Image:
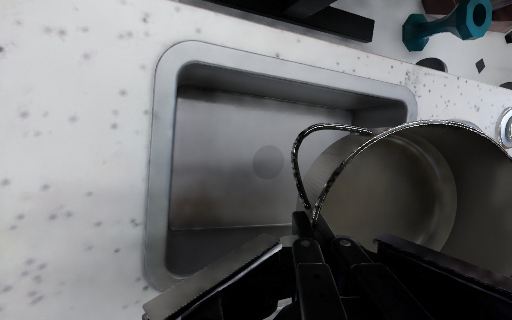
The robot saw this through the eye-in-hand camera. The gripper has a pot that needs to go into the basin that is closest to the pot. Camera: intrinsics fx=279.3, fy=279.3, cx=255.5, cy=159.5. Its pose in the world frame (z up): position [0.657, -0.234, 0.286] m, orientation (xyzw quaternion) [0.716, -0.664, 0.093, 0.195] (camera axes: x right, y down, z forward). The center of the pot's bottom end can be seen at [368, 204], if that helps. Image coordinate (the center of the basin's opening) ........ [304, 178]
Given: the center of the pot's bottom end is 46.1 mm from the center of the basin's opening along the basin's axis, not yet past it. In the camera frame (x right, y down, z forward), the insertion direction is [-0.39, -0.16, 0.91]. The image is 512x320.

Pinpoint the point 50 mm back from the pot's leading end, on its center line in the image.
[410, 229]

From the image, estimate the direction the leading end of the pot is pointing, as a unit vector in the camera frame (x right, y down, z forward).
[-0.10, -0.14, 0.99]

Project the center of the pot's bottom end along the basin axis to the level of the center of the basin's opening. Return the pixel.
[330, 189]

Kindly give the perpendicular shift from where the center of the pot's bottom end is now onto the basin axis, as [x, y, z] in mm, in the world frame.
[9.5, 29.6, 0.0]

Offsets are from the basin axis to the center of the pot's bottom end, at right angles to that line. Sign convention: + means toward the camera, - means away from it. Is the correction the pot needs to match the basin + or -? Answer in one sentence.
The correction is +.

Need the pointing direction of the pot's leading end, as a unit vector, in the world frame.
[0.00, -0.30, -0.95]

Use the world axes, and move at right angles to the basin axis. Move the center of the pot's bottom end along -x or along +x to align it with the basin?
+x

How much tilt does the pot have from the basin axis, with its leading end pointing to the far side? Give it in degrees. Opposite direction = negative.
17

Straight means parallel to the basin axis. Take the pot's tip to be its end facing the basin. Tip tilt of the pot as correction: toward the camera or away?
As correction, the tip should be tilted 17° toward the camera.

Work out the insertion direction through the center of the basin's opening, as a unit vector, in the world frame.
[0.00, 0.00, -1.00]
